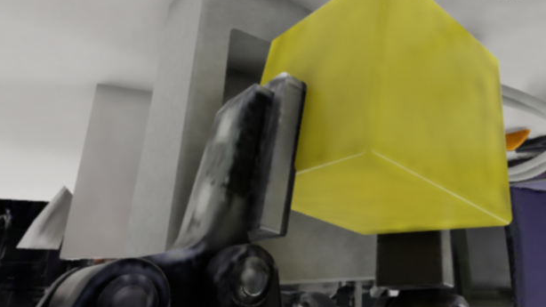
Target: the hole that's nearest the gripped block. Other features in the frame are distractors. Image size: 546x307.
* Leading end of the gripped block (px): [317, 138]
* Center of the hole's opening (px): [287, 110]
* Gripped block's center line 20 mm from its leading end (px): [361, 122]
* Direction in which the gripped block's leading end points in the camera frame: [-0.66, 0.30, 0.69]
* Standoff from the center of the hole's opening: 18.7 mm
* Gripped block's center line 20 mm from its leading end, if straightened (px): [362, 123]
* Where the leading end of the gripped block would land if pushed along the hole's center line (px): [283, 149]
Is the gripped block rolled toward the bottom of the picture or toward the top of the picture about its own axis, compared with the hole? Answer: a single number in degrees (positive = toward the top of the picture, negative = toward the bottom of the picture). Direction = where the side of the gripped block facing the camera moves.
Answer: 12
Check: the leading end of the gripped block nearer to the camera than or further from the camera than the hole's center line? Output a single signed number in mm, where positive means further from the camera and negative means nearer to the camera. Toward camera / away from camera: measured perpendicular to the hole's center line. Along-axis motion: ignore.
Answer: -7.8
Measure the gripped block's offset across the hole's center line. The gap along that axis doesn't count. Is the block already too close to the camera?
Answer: Yes
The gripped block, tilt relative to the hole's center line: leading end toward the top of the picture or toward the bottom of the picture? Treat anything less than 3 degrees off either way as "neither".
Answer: neither
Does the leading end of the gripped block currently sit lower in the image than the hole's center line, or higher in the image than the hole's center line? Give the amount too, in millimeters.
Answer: 12.5 mm lower
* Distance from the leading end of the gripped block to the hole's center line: 14.7 mm
